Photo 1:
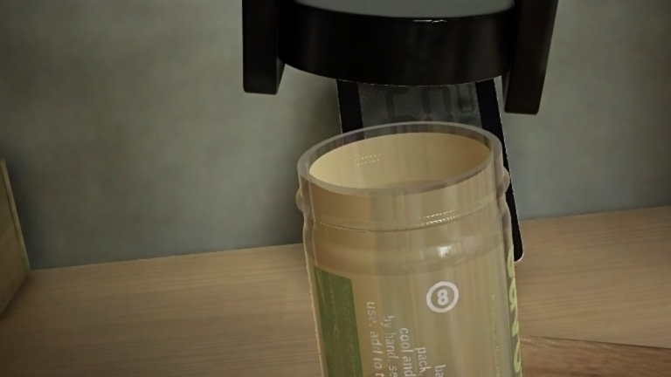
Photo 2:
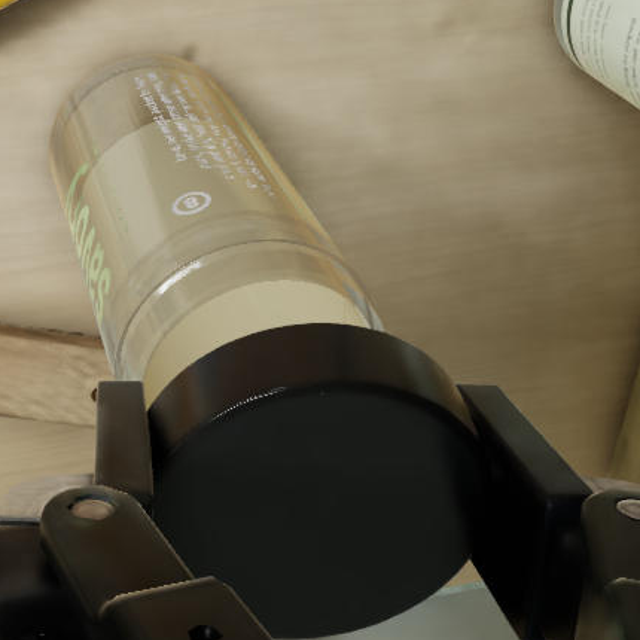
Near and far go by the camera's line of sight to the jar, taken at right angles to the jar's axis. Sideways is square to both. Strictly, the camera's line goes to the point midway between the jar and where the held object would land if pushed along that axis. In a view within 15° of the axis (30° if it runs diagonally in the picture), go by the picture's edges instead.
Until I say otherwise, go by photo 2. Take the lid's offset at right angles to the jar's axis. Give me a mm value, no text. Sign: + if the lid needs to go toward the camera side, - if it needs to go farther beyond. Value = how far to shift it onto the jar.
-3.9
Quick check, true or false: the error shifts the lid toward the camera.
True
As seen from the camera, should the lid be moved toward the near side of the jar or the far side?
far
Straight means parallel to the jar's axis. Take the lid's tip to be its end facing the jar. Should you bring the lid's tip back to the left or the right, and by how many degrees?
The left, 8°
